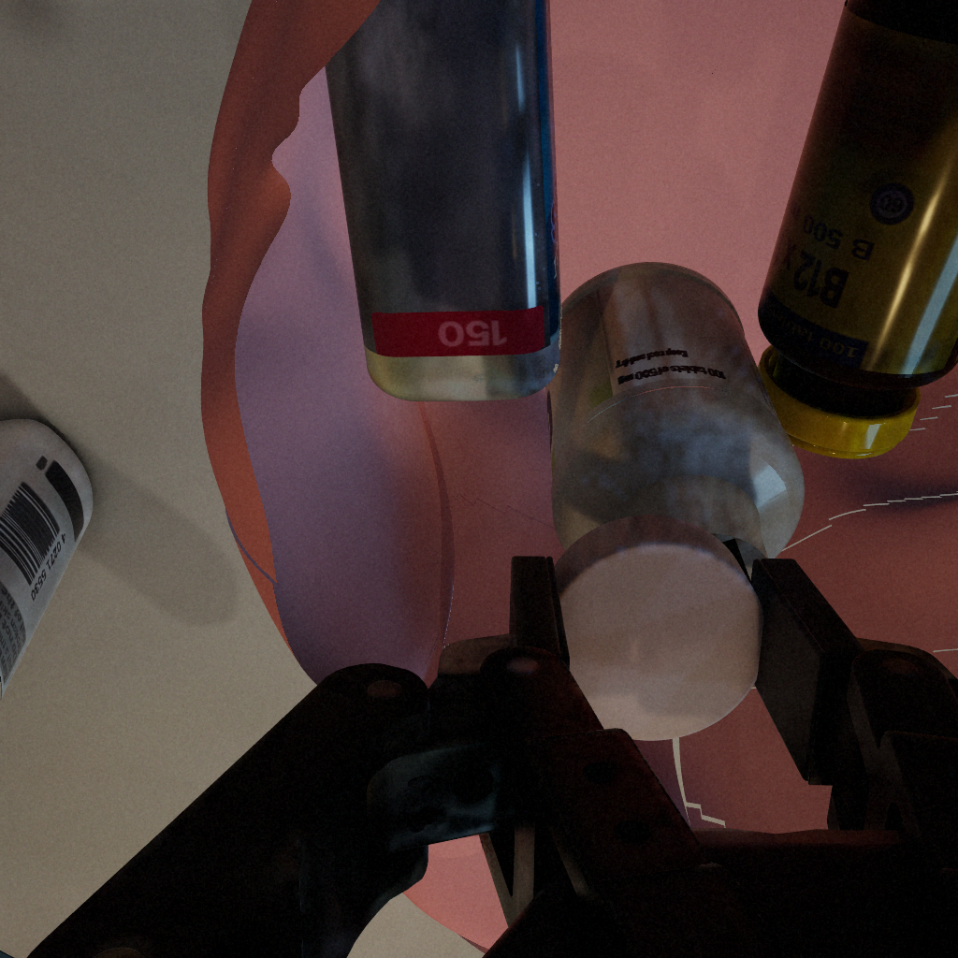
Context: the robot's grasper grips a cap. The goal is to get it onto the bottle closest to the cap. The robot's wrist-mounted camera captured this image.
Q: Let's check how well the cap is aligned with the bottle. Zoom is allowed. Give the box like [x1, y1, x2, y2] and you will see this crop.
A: [430, 370, 910, 850]
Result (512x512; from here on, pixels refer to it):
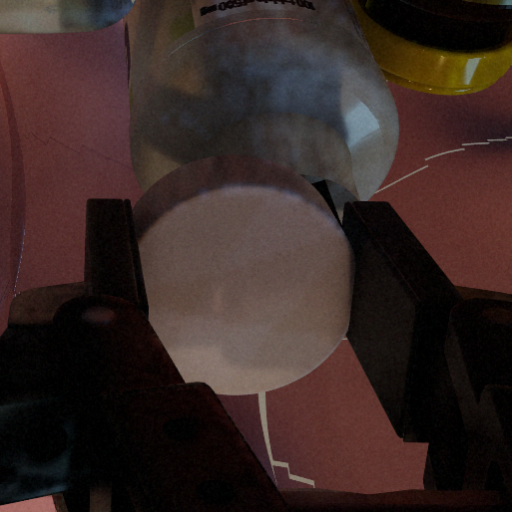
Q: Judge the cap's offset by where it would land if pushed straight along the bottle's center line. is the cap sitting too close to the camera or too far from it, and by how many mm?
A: too close to the camera, 8.9 mm
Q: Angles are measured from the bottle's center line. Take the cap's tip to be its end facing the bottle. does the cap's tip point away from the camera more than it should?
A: yes
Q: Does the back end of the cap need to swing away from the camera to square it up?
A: Yes
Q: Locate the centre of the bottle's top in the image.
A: [283, 234]
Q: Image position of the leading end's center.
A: [228, 258]
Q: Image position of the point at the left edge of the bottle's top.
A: [202, 248]
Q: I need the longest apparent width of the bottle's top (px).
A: 166 px
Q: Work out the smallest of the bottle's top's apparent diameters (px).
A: 112 px
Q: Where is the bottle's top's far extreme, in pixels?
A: [293, 287]
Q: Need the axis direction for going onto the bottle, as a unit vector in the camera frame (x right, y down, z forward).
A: [0.01, -0.63, 0.78]
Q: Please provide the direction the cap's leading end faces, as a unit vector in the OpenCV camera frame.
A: [0.03, -0.31, 0.95]
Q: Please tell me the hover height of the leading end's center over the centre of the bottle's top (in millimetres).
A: 11.8 mm
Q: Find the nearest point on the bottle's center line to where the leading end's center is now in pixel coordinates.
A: [294, 281]
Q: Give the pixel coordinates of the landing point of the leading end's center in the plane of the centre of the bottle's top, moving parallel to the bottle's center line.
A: [220, 211]
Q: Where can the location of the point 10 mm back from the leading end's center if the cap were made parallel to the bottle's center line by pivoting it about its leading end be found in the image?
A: [236, 302]
